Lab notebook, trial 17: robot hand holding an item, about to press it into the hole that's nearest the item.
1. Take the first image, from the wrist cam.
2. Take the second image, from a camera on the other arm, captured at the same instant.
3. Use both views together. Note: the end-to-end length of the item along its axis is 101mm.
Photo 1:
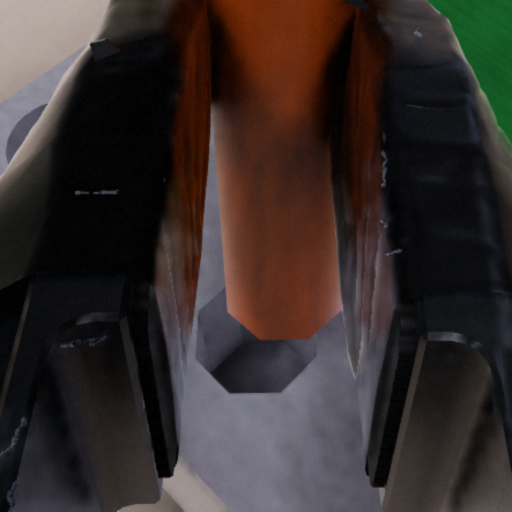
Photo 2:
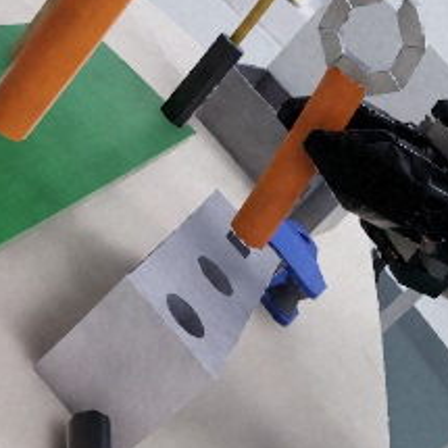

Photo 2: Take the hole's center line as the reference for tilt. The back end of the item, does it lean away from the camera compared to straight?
No
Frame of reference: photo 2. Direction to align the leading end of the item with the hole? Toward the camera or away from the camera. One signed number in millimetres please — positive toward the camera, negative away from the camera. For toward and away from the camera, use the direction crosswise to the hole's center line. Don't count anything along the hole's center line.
+4
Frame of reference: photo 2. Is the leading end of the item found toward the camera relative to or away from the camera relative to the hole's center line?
away
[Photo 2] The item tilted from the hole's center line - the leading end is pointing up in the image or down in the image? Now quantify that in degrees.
down, 9°
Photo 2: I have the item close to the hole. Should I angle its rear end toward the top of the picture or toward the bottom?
Bottom
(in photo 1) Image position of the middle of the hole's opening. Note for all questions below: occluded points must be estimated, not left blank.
(256,333)
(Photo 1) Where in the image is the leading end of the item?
(285,293)
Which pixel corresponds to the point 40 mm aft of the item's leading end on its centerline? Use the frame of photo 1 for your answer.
(281,66)
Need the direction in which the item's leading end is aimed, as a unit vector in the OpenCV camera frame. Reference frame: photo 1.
[-0.05, 0.76, 0.65]
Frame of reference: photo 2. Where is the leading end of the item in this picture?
(248,234)
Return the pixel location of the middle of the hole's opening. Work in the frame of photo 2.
(215,275)
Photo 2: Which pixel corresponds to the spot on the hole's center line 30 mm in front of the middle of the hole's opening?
(272,218)
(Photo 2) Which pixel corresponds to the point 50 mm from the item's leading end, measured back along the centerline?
(322,121)
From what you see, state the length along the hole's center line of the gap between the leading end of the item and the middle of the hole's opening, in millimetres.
18 mm
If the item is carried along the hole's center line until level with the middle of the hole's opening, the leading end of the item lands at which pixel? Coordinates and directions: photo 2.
(214,268)
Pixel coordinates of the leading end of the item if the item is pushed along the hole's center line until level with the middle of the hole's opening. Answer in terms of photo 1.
(286,343)
